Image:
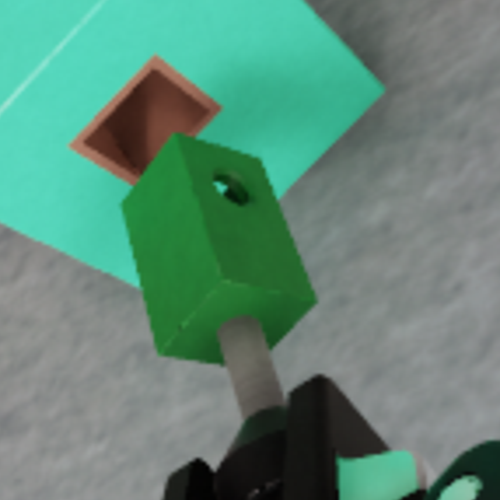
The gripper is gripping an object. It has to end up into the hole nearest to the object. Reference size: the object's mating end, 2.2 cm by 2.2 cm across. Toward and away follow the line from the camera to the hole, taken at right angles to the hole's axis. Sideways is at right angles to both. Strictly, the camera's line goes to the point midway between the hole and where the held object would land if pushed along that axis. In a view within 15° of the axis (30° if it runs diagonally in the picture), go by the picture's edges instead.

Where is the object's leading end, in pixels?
x=190, y=180
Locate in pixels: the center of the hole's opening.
x=148, y=126
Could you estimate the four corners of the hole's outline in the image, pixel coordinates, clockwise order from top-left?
x=153, y=67, x=210, y=111, x=143, y=180, x=81, y=142
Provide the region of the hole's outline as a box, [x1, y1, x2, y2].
[81, 67, 210, 180]
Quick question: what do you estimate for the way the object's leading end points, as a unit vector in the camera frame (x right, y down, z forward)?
[-0.25, -0.67, 0.70]
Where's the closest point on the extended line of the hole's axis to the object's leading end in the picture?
x=193, y=184
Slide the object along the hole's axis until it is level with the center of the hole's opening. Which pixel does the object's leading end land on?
x=145, y=121
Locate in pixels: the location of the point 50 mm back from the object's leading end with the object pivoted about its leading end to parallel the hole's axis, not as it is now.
x=325, y=354
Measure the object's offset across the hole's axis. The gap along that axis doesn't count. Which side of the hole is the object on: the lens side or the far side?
the lens side
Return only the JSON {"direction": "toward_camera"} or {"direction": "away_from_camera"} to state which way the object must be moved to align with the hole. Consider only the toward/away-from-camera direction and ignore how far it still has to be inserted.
{"direction": "away_from_camera"}
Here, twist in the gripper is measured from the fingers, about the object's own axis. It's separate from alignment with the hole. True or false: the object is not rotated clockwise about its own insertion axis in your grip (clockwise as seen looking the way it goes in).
True
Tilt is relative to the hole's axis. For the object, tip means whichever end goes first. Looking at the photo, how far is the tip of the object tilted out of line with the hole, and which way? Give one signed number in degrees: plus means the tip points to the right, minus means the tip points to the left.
15°
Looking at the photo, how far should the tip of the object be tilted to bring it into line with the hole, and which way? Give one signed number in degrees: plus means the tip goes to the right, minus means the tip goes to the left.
-15°
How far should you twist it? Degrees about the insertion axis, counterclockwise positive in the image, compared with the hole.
-20
